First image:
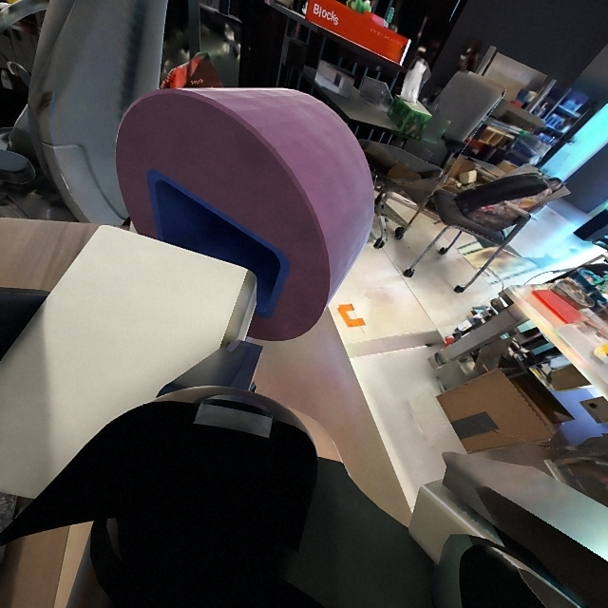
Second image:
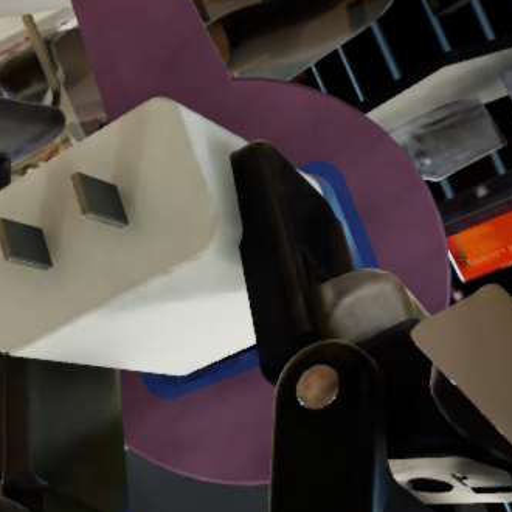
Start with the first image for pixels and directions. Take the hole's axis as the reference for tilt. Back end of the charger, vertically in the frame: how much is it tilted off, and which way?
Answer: 26°, down

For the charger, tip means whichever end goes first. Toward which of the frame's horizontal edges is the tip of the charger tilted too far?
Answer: Toward the top edge

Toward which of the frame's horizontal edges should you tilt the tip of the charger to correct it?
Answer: Toward the bottom edge
